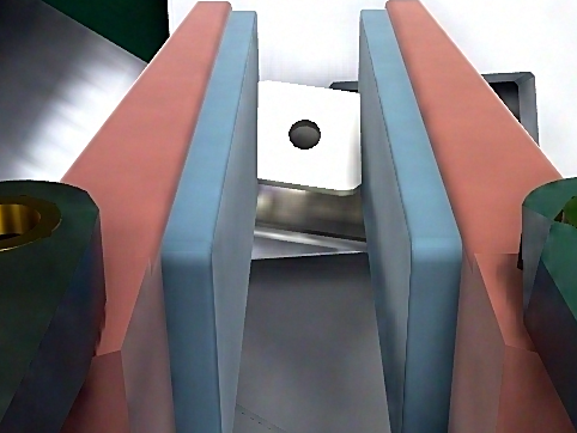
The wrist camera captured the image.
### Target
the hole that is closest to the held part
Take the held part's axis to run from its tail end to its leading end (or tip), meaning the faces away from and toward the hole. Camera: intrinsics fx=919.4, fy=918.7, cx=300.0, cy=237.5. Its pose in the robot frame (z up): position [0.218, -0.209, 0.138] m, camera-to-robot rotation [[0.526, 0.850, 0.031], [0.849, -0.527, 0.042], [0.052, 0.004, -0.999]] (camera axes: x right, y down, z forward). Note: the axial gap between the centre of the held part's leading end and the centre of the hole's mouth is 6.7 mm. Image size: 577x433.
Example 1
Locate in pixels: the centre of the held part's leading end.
x=295, y=184
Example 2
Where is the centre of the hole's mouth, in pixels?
x=436, y=139
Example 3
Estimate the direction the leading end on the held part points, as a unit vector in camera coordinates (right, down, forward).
[0.01, 0.28, 0.96]
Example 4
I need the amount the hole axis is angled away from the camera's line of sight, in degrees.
13°
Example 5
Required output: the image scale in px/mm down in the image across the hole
7.3
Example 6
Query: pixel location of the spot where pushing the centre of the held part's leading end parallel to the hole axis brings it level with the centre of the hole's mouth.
x=293, y=187
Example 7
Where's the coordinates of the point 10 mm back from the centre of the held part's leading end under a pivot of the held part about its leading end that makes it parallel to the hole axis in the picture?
x=299, y=179
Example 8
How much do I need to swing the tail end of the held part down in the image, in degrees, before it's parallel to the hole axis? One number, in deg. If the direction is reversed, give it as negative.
16
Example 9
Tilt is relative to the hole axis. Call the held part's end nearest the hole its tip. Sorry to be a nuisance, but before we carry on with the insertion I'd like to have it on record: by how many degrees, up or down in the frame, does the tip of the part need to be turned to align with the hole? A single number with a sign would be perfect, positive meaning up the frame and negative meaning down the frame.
+16°
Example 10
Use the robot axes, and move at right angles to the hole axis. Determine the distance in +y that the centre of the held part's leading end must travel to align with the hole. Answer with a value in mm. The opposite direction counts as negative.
20.2
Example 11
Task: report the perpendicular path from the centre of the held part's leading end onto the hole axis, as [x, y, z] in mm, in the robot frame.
[4.8, 20.2, 0.0]
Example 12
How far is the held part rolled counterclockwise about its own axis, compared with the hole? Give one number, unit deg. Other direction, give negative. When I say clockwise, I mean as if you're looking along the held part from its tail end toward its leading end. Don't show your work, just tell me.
-13
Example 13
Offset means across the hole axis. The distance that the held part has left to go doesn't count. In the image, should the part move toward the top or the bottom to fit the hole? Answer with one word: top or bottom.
top
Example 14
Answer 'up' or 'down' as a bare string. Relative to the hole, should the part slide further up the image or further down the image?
up
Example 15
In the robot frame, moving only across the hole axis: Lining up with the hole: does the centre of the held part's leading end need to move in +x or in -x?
+x
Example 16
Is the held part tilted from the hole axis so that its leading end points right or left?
Right
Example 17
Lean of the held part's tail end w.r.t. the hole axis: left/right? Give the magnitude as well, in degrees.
Left, 3°
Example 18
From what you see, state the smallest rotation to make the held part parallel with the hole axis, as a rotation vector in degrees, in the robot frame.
[6, 16, 0]
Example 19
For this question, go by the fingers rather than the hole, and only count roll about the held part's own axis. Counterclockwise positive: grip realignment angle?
+9°
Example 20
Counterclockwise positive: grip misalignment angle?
-9°
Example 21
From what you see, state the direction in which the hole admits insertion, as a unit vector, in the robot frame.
[0.00, 0.00, -1.00]
